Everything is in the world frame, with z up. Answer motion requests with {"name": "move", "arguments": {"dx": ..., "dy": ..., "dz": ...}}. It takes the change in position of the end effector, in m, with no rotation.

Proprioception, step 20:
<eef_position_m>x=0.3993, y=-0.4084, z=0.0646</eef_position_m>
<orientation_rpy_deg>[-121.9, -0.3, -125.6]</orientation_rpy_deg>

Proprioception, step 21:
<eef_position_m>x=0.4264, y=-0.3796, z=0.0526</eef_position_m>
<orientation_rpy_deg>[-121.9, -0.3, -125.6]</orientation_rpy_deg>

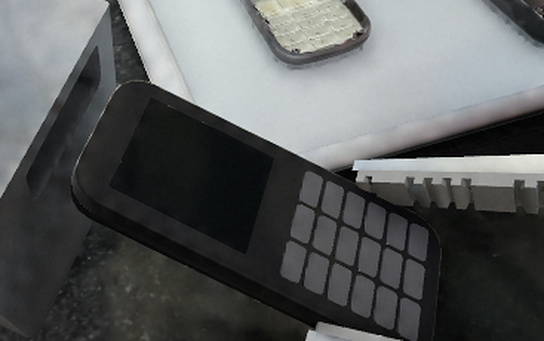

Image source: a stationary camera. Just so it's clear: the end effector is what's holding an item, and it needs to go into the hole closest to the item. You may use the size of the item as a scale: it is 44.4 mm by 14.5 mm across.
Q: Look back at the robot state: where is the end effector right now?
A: x=0.4264, y=-0.3796, z=0.0526
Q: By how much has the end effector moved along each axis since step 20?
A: x=0.0271, y=0.0288, z=-0.0120
